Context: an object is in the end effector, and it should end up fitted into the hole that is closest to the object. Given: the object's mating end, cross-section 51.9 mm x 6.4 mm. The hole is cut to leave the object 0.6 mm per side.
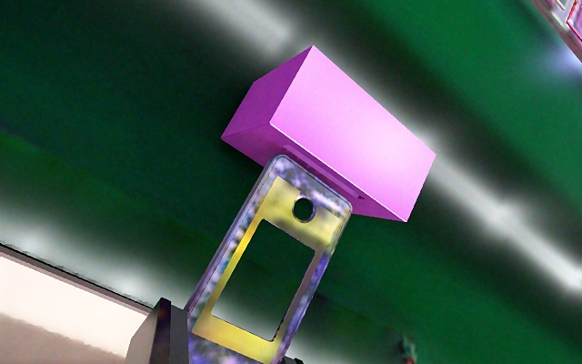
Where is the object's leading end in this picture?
[316, 179]

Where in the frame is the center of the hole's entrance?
[325, 173]

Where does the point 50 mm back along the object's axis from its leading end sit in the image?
[269, 271]

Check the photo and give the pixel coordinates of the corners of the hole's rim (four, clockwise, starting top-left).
[281, 145], [288, 144], [365, 199], [356, 198]

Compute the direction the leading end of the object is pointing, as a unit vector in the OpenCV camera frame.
[0.45, -0.85, 0.28]

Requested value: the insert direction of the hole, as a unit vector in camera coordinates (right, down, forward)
[0.46, -0.86, 0.22]

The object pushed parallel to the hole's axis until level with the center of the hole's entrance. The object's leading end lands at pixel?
[321, 169]

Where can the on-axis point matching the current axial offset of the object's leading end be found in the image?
[320, 183]

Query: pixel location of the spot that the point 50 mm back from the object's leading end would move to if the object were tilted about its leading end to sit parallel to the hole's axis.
[269, 271]

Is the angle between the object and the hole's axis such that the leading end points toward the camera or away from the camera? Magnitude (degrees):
away, 4°

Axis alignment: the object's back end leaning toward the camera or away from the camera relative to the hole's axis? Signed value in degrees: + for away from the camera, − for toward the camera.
-4

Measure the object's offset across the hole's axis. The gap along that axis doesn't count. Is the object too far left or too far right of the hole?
left

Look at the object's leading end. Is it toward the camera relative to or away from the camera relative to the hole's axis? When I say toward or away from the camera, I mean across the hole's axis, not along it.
toward

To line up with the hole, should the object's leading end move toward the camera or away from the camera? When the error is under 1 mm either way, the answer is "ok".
away

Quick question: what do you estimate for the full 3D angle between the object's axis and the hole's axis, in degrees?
4°
